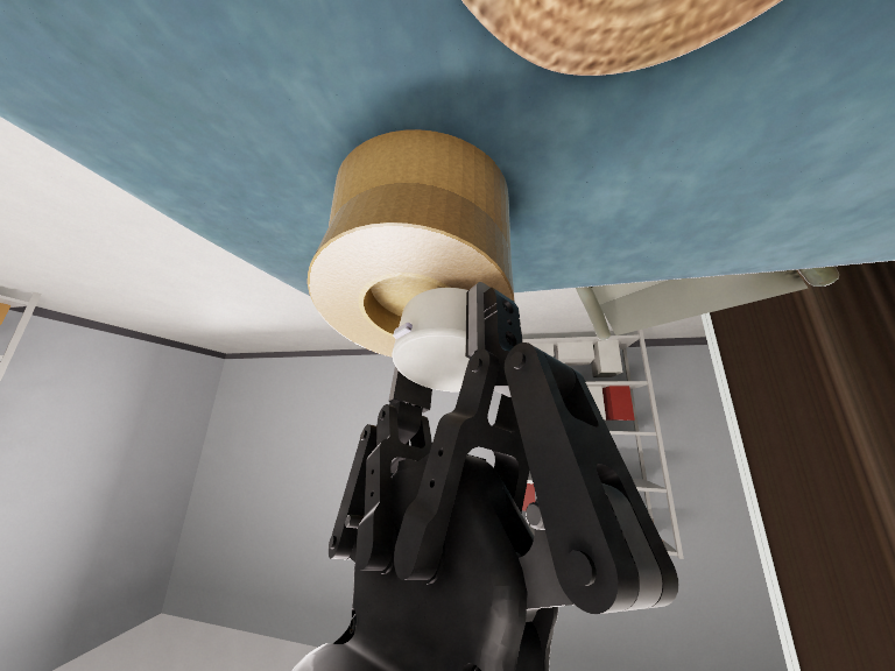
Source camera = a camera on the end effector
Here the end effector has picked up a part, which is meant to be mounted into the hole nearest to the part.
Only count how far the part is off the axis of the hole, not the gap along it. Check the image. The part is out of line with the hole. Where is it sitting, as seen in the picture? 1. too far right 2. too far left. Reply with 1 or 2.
1

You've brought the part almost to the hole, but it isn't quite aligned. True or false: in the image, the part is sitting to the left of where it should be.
False

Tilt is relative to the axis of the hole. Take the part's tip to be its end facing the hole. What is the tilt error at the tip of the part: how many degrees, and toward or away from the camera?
2° away from the camera

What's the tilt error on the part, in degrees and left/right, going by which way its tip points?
2° right

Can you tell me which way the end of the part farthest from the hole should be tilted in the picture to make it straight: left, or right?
Right

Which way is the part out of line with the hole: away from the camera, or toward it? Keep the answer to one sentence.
It is out of line toward the camera.

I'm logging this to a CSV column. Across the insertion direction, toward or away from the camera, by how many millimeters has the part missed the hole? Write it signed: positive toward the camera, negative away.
7.6

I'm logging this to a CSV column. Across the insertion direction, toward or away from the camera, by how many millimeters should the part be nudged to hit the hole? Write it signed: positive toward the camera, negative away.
-7.6
